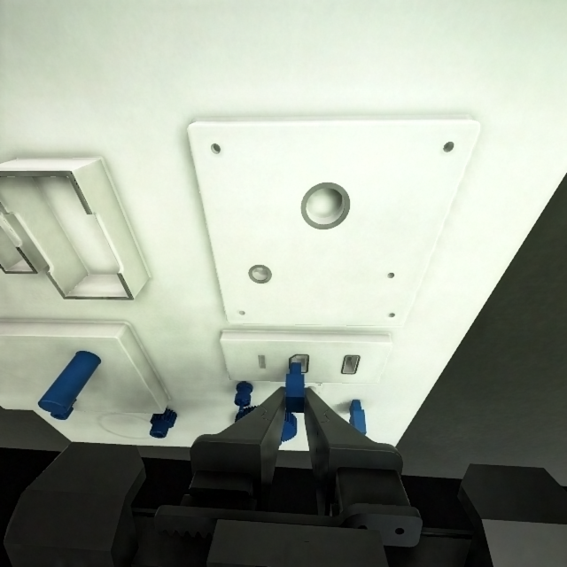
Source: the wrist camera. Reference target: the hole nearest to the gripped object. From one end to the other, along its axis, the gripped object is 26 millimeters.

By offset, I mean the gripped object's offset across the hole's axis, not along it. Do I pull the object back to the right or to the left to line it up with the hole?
right
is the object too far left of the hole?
yes
